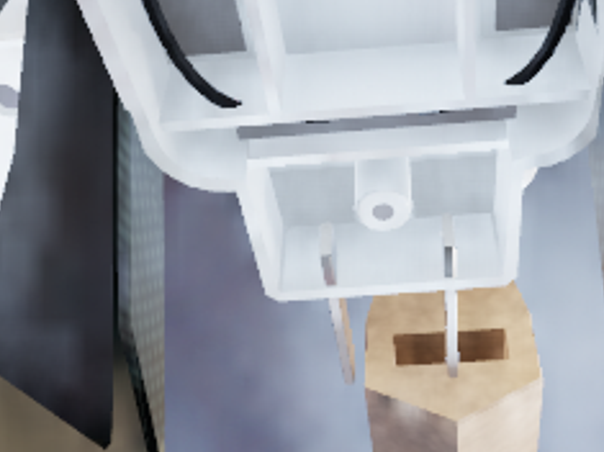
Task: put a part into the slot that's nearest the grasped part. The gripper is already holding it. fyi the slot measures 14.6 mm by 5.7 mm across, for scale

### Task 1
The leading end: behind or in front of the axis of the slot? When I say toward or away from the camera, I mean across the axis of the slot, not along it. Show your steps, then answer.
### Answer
Leading end at [400, 366], slot at [450, 347]
Gap along the axis ≈ 1.0 mm
Pushed straight in, it lands at [401, 371]
Its miss has a component of 21.8 px toward the viewer
Scale that way ≈ 5.66 px/mm
Offset = 21.8 / 5.66 = 3.9 mm
Answer: in front
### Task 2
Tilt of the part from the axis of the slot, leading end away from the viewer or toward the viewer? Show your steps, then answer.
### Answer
If it were straight, the part would be seen about 44° from end-on
It's seen about 38° from end-on
Its tail end leans 44 - 38 = 6° toward the viewer, so its leading end points away from the viewer
Answer: away
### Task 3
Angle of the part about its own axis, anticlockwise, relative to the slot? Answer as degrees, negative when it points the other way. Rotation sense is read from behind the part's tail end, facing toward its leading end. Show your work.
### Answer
Across its leading end, its midline runs from [344, 369] to [457, 362]
Matched to the slot, that would run from [344, 369] to [457, 362]
So it's rolled about 0°
Answer: 0
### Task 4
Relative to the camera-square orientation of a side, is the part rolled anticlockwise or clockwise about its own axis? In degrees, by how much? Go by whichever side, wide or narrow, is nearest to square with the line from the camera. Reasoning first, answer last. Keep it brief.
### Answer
Across its leading end, its midline runs from [344, 369] to [457, 362]
Square to the camera, that would run from [344, 372] to [456, 360]
So it's rolled about 3° clockwise
Answer: clockwise, 3°
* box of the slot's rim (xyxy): [392, 328, 510, 366]
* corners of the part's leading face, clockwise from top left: [344, 354], [455, 346], [458, 378], [344, 386]
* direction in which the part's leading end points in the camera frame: [0.07, 0.61, 0.79]
